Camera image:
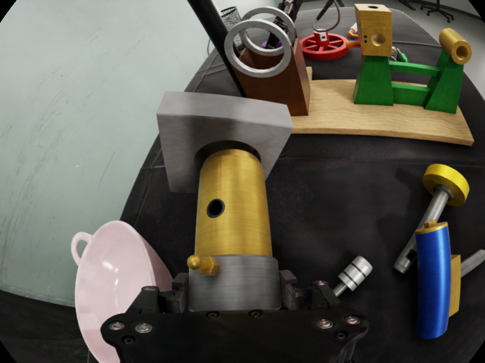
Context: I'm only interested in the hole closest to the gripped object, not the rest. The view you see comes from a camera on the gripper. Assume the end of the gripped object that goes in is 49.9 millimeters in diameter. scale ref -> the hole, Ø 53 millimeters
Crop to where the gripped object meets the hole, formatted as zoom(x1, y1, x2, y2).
zoom(110, 110, 340, 340)
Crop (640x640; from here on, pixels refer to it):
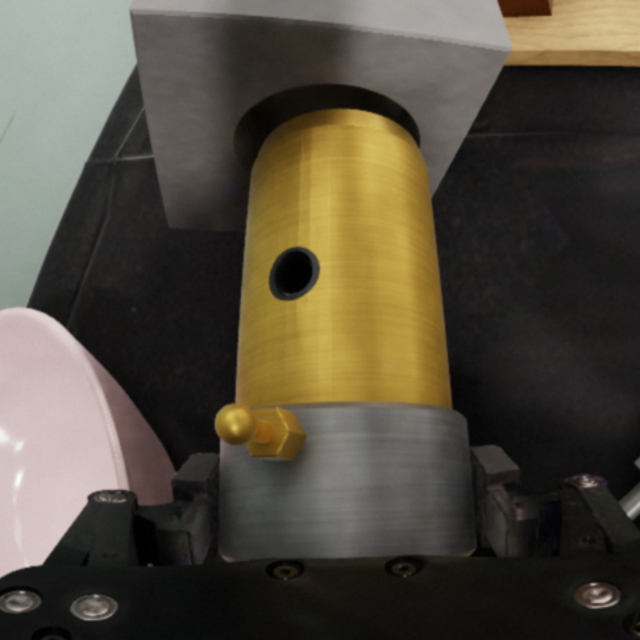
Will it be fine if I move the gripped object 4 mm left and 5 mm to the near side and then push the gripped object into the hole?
Yes. It's already straight, so go ahead.
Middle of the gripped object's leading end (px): (339, 161)
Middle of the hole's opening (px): (326, 148)
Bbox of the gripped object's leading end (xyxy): [258, 107, 420, 203]
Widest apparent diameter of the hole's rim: 187 px
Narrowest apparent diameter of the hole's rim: 113 px
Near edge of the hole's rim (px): (324, 83)
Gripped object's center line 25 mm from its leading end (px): (340, 237)
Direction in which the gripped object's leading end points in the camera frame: [-0.04, -0.84, 0.54]
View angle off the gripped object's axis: 53 deg
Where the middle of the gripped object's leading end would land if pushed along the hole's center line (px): (339, 158)
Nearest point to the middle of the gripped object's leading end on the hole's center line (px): (326, 151)
